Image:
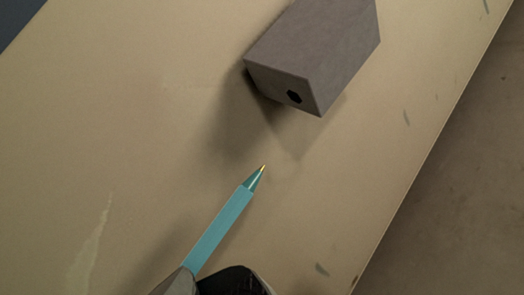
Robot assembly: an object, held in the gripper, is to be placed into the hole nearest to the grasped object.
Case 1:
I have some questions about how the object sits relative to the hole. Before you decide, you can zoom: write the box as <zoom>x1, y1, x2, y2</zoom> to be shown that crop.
<zoom>190, 40, 390, 240</zoom>
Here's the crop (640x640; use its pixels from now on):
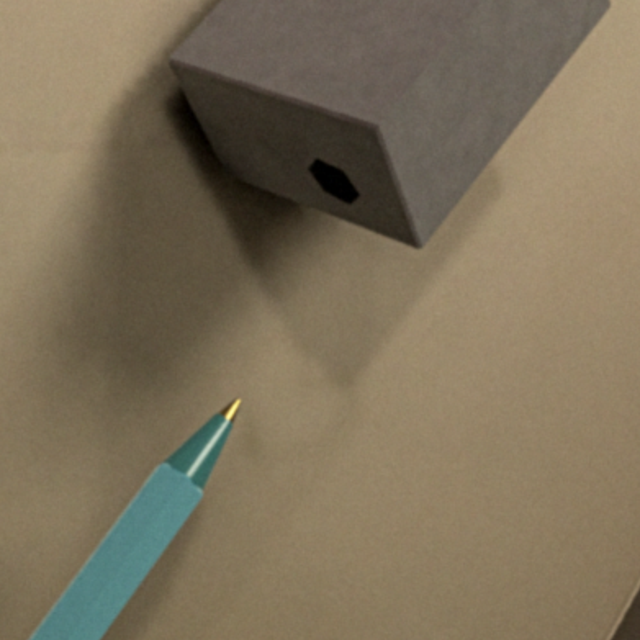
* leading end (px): (238, 400)
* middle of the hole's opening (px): (333, 181)
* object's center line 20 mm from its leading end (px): (152, 517)
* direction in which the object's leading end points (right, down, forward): [0.56, -0.75, 0.34]
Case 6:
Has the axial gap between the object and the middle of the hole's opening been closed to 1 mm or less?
no
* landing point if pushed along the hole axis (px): (374, 229)
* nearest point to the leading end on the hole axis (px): (192, 353)
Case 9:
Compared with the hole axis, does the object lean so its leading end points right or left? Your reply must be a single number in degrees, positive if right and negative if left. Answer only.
-2
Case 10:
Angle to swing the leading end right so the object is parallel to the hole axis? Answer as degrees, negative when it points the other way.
2
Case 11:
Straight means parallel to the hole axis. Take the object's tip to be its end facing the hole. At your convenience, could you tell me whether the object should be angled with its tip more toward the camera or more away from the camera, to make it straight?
Toward
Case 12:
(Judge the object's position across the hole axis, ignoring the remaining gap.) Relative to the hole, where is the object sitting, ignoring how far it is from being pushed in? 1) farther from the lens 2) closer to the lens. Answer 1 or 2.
1
